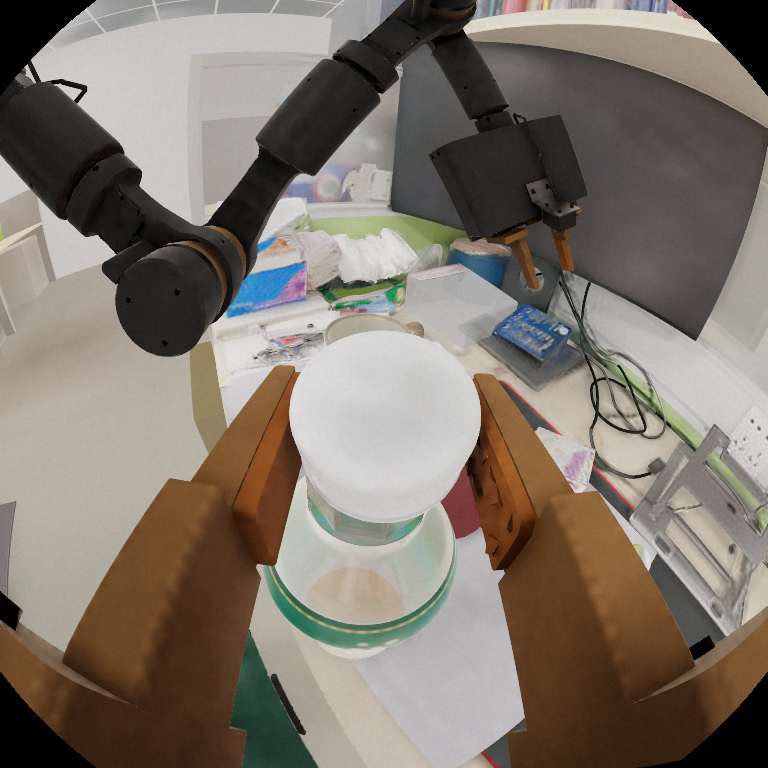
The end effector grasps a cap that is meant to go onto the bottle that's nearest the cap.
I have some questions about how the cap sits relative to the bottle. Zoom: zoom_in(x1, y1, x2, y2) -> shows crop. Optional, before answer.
zoom_in(240, 300, 530, 590)
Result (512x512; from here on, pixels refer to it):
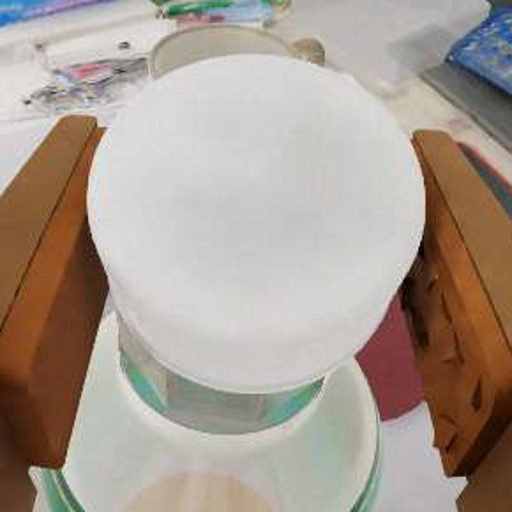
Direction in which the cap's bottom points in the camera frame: [-0.04, 0.58, 0.82]
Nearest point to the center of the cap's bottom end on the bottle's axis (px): (233, 269)

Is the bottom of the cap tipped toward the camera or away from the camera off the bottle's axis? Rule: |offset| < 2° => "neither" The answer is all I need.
Away

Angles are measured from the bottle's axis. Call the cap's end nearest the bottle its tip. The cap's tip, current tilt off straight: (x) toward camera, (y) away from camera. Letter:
y

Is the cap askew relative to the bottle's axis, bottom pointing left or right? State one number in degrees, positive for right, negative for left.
2

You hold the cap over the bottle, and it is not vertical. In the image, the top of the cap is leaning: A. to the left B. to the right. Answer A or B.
A

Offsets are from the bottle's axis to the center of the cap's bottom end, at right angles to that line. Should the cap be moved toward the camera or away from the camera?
toward the camera

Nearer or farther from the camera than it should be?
farther

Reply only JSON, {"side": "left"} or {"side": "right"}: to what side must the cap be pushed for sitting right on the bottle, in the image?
{"side": "left"}

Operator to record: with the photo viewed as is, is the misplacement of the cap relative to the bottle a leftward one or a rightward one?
Rightward
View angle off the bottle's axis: 35°
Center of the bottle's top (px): (230, 293)
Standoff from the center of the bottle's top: 4 mm
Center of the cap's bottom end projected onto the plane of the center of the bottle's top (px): (248, 278)
